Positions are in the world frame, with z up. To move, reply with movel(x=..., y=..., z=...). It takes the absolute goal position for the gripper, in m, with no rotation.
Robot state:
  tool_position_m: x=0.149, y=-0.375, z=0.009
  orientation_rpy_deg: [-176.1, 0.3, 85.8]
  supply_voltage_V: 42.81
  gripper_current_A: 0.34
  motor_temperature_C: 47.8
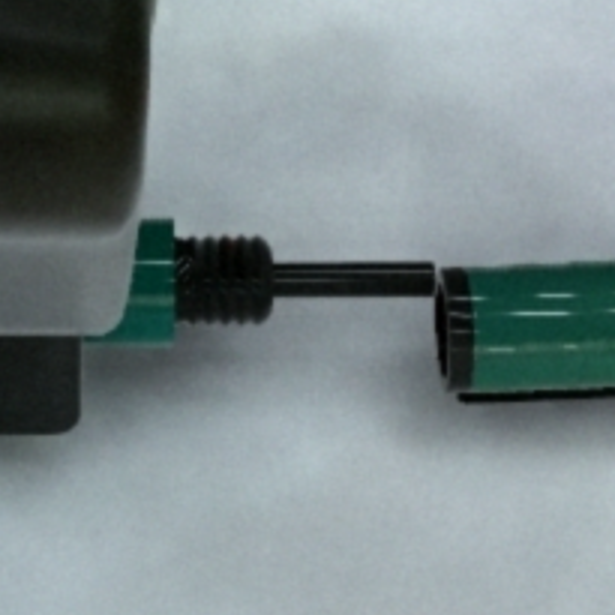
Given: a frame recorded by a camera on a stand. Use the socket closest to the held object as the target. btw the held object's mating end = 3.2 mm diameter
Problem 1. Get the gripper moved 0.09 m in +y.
movel(x=0.149, y=-0.285, z=0.009)
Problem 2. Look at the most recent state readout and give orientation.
[-176.1, 0.3, 85.8]
